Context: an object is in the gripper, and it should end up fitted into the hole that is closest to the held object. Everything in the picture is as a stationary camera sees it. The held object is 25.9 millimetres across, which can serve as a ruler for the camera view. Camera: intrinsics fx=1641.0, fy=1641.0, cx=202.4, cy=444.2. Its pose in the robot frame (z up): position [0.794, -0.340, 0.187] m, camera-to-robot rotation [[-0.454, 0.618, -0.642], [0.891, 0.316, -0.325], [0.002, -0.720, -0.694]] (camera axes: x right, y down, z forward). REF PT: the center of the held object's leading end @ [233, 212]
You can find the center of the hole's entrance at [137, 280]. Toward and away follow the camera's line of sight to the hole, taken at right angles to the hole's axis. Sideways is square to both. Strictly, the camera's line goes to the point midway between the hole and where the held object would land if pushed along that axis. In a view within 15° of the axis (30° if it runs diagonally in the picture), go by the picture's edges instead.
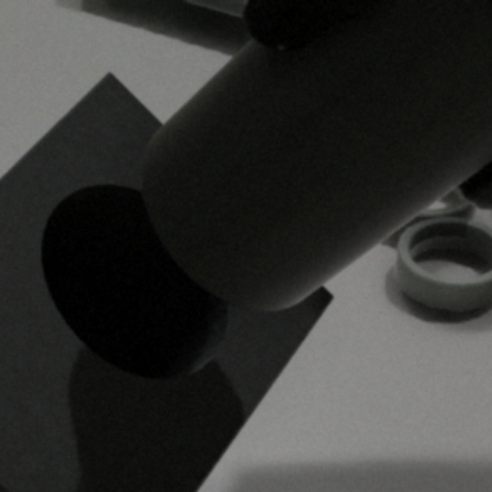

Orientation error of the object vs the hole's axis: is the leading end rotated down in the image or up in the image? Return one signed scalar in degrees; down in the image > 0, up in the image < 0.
-1

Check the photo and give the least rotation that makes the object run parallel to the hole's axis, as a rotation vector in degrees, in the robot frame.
[1, 0, 0]

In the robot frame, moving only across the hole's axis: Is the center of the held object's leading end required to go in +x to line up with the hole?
no

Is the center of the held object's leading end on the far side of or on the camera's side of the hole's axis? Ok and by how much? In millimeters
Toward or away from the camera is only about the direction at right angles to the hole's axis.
2.0 mm to the camera's side

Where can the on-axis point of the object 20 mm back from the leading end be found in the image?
[338, 124]

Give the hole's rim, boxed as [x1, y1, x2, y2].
[41, 184, 227, 379]

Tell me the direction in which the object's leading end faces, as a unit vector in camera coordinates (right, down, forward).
[-0.55, 0.37, 0.75]

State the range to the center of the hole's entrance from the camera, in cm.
21.1 cm

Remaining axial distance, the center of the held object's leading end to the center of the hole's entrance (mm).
22.1 mm

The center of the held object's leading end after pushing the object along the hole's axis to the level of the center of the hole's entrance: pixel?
[137, 296]

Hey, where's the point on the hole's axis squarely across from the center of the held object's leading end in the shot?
[233, 195]

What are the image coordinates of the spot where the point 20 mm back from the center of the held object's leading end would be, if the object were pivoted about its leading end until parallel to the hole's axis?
[336, 122]
